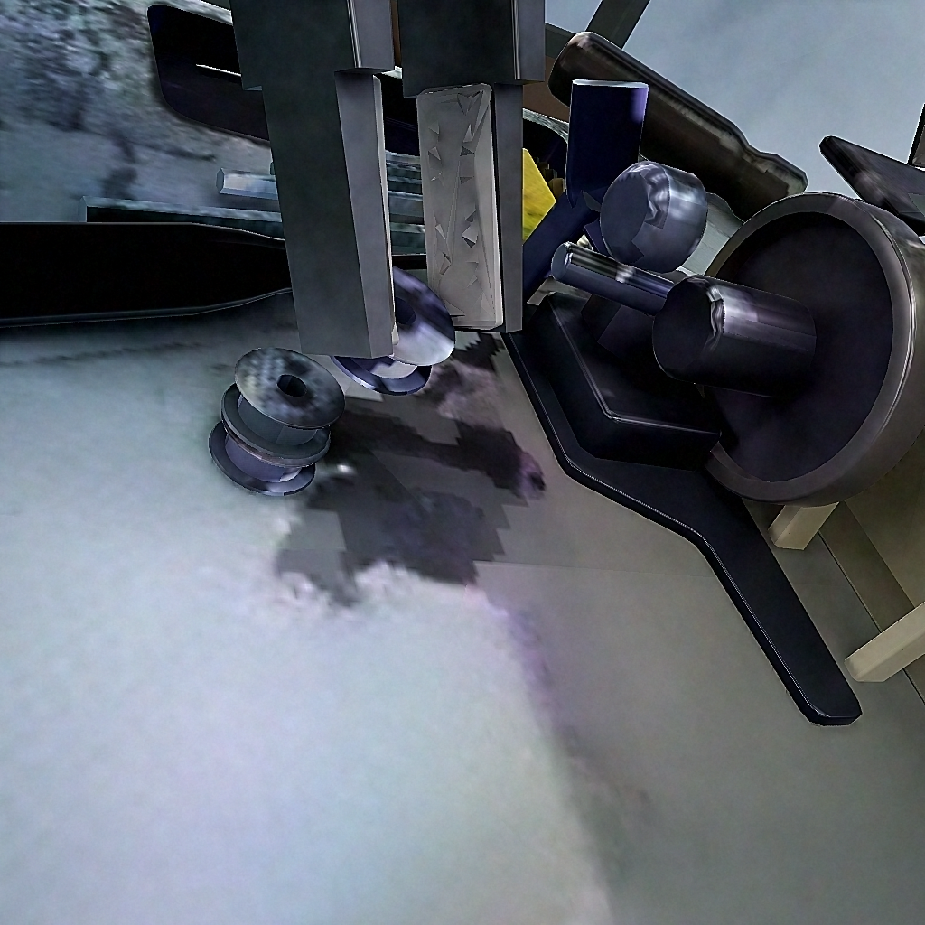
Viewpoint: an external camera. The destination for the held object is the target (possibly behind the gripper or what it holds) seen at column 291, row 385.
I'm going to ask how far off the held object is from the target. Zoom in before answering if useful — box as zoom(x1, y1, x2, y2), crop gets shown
zoom(150, 260, 530, 640)
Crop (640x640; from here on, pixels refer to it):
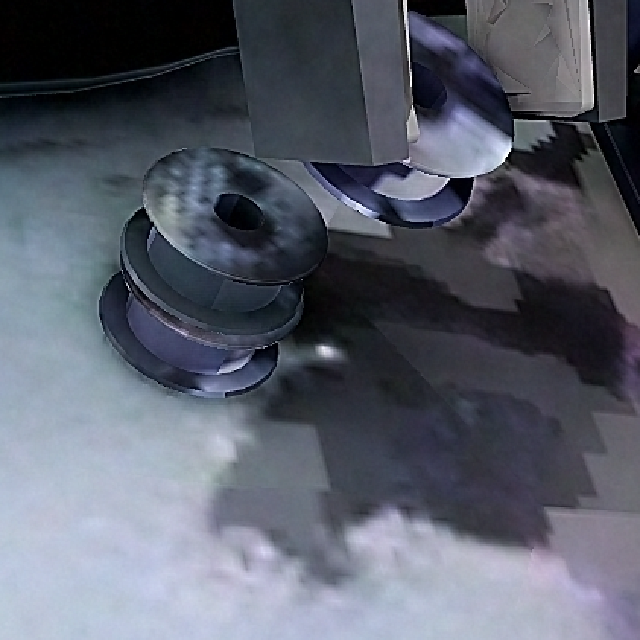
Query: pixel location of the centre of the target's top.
[238, 211]
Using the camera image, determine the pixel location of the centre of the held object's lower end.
[377, 142]
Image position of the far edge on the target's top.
[265, 160]
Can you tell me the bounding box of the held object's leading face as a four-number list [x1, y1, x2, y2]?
[278, 59, 470, 230]
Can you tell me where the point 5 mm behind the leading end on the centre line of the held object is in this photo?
[401, 111]
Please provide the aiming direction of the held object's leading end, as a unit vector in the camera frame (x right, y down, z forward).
[-0.52, 0.55, 0.65]
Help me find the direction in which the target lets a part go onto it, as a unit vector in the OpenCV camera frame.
[-0.43, 0.68, 0.60]
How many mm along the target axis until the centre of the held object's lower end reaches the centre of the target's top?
23.2 mm
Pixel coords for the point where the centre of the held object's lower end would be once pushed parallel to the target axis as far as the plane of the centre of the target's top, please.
[295, 301]
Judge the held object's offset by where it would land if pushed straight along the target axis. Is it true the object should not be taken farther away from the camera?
No
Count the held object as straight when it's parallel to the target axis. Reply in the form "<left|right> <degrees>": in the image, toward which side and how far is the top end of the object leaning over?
right 7.3
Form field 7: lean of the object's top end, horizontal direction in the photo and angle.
Right, 7.3°
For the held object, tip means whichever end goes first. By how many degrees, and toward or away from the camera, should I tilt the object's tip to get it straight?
5.5 degrees, toward the camera.
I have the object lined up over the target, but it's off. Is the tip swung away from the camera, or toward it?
Away from the camera.
